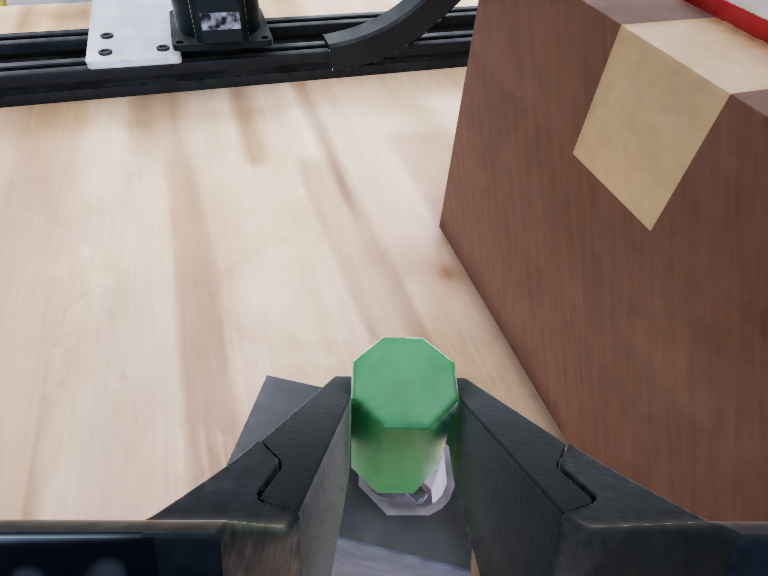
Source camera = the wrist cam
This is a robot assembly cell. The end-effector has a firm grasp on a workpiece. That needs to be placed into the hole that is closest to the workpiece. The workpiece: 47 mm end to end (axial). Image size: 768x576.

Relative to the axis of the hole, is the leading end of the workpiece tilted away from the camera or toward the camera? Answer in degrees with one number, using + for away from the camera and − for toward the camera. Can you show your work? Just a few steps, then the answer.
Leading end at (390, 473)
30 mm back along its center line: (398, 419)
If it were straight, that would be at (399, 417)
The difference has a component of 2.3 px toward the camera
At about 4.24 px/mm, that's 2.3 / 4.24 = 0.5 mm
Its upper end leans asin(0.5 / 30) = 1° that way, so its leading end points away from the camera
Answer: 1
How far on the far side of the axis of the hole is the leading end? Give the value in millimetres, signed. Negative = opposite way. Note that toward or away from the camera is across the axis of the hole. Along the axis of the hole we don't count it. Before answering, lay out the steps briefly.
Leading end at (390, 473), hole at (405, 466)
Gap along the axis ≈ 0.6 mm
Pushed straight in, it lands at (390, 474)
Its miss has a component of 11.5 px toward the camera
Scale that way ≈ 3.74 px/mm
Offset = 11.5 / 3.74 = 3.1 mm
Answer: -3.1
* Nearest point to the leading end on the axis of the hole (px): (406, 465)
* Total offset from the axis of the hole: 4.8 mm
